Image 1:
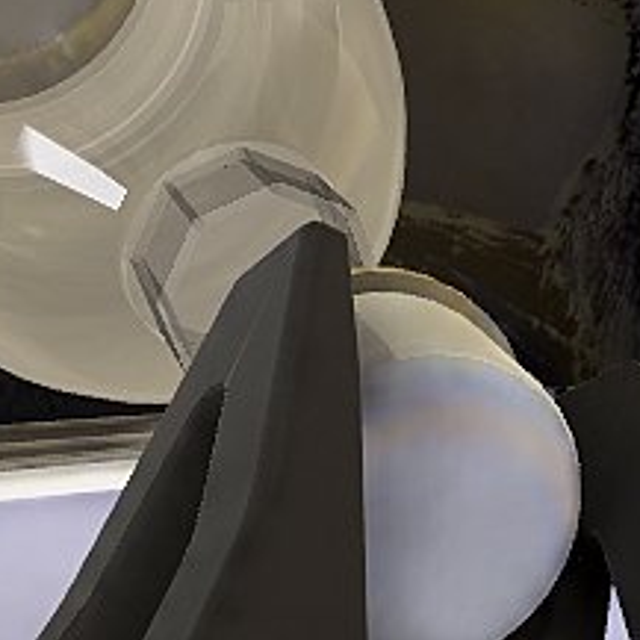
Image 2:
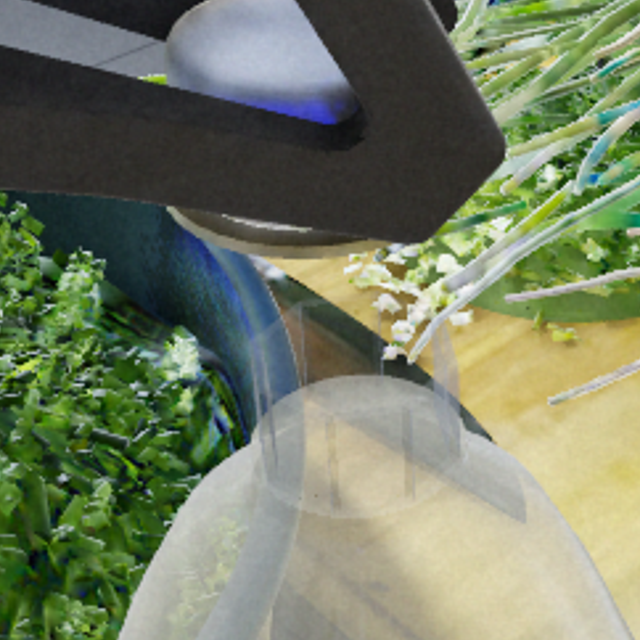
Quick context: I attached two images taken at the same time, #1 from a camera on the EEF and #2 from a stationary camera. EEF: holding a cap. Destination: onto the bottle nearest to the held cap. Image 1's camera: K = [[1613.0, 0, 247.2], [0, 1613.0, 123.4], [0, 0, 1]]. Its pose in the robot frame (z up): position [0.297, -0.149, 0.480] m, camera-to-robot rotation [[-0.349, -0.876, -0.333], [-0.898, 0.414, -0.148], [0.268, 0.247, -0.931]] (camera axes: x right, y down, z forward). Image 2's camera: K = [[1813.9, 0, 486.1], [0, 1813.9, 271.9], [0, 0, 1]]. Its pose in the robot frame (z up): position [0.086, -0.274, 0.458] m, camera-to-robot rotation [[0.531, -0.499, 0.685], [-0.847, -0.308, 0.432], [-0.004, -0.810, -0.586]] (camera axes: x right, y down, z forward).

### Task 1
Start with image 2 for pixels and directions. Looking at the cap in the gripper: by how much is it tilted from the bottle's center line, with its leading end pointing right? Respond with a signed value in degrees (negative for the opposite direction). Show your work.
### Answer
Leading end at (313, 181)
10 mm back along its center line: (309, 100)
If it were straight, that would be at (307, 103)
The difference has a component of 1.6 px right
At about 9.37 px/mm, that's 1.6 / 9.37 = 0.2 mm
Its tail end leans asin(0.2 / 10) = 1° that way, so its leading end points left
=> -1
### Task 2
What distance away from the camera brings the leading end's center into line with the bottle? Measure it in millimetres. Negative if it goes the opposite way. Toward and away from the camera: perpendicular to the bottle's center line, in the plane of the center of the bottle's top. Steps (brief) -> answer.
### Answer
Image 2: leading end at (313, 181), bottle at (353, 353)
Image 1: leading end at (359, 434), bottle at (273, 295)
Let g be the gap along the axis, d the offset away from image 2's camera, and s the offset to the right in image 2
s ≈ -3.2 mm
In image 2 it looks 19.2 mm out along the axis: 0.78 g + 0.62 d + 0.01 s = 19.2
In image 1 it looks 15.1 mm out along the axis: 0.45 g - 0.83 d - 0.35 s = 15.1
Solving: g = 26.6 mm, d = -2.4 mm
=> 2.4
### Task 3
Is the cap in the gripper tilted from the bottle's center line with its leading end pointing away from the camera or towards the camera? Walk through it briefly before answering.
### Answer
If it were straight, the cap would be seen about 57° from end-on
It's seen about 61° from end-on
Its tail end leans 61 - 57 = 4° away from the camera, so its leading end points towards the camera
=> towards
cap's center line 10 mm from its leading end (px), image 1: (392, 478)
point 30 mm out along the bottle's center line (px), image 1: (366, 410)
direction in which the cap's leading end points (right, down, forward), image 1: [-0.22, -0.21, 0.95]
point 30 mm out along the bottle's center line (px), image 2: (340, 140)
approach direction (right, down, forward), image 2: [0.00, 0.81, 0.59]
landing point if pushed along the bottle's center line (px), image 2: (326, 368)
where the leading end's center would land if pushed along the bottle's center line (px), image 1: (278, 330)
